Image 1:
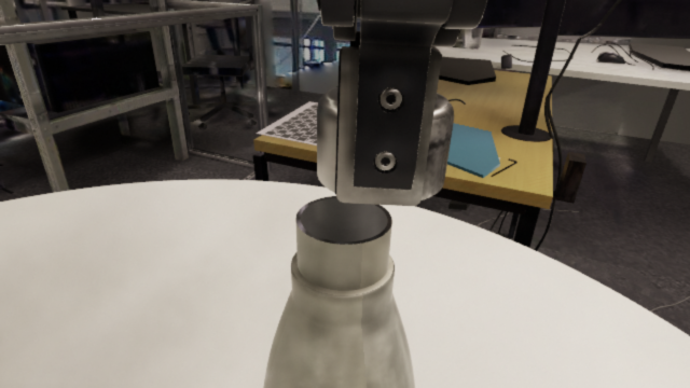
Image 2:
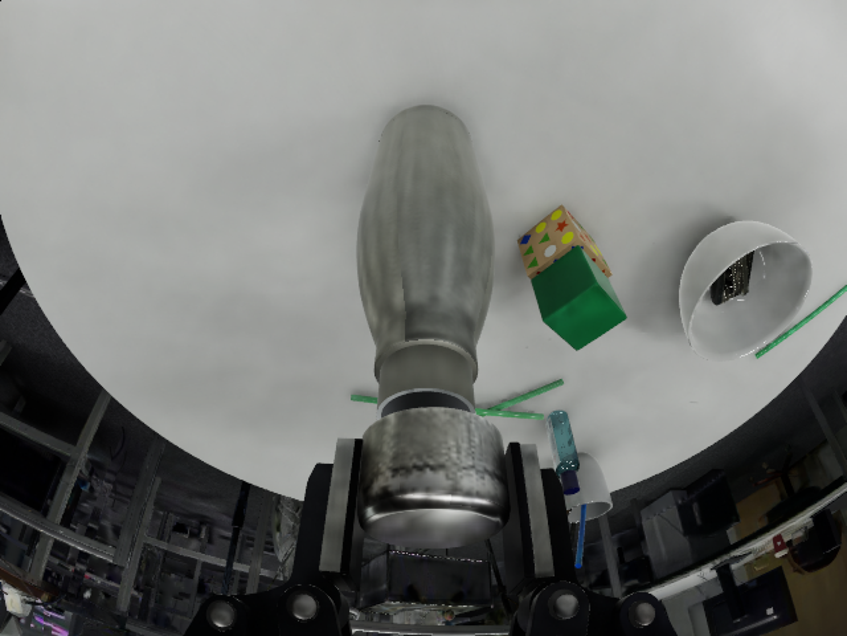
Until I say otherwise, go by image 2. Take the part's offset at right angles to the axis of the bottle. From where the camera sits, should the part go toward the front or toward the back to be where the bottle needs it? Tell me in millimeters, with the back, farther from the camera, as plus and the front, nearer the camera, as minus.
+10.8 mm

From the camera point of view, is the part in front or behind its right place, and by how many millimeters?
In front, 10.8 mm

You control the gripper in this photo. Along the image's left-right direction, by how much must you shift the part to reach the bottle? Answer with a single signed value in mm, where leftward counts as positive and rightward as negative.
+1.7 mm
